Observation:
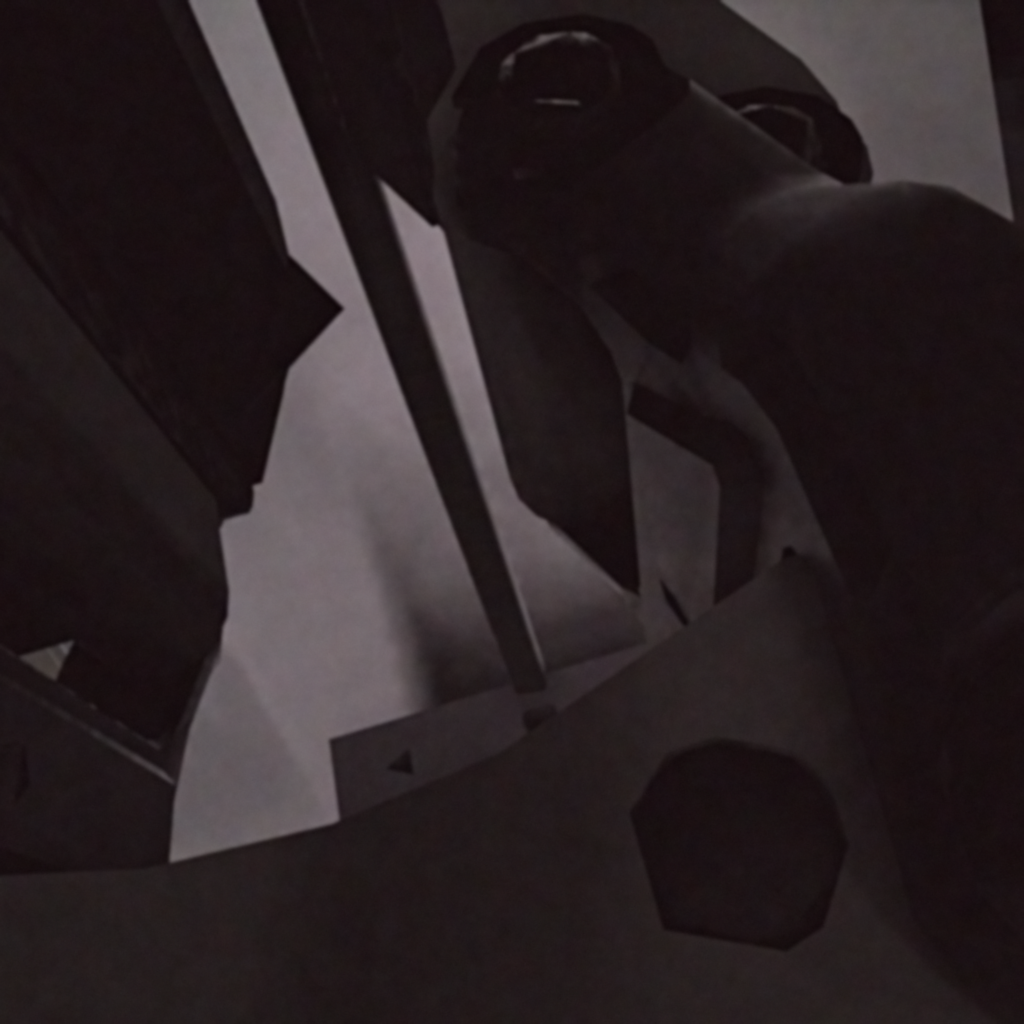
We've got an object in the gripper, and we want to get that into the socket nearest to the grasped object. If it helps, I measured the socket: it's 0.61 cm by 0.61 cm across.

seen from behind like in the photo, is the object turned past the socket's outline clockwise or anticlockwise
clockwise
